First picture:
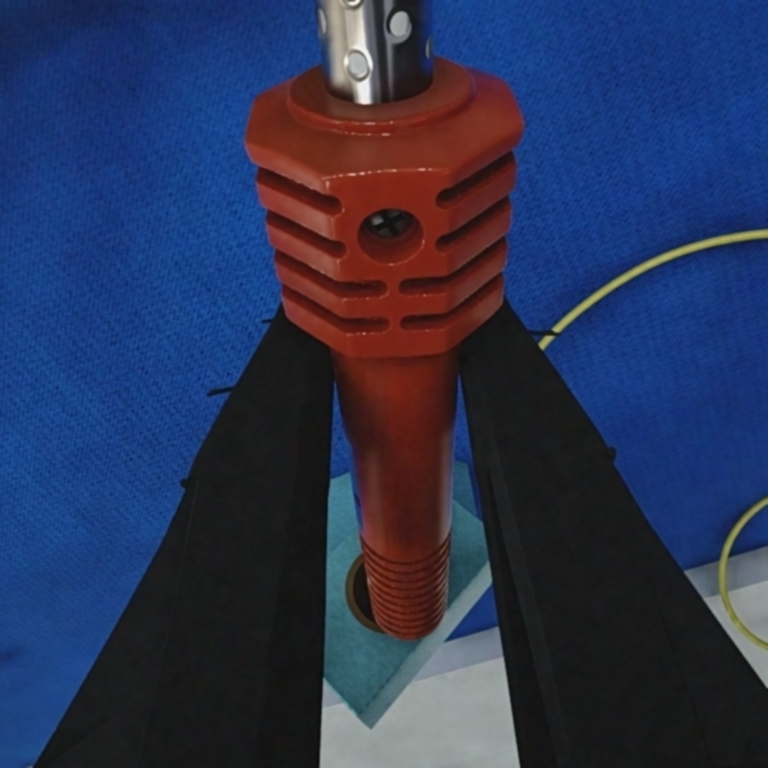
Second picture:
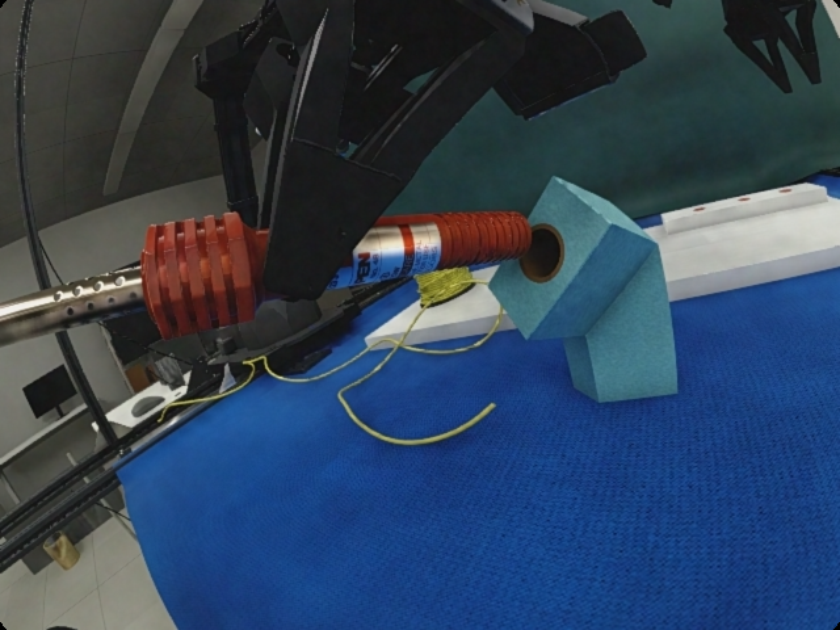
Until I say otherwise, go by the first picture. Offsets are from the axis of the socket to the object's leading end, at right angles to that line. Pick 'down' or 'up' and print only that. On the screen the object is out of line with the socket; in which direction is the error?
down
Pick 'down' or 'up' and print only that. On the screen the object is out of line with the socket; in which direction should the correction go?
up
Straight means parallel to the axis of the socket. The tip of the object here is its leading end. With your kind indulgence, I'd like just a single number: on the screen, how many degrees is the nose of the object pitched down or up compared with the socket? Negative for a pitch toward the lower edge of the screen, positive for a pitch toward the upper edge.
-11°
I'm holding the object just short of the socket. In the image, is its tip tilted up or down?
Down
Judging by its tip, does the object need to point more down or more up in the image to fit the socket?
up
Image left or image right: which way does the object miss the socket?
Image right
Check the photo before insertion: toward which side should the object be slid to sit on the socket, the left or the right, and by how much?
The left, 5 mm
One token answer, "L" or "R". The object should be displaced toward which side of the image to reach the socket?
L
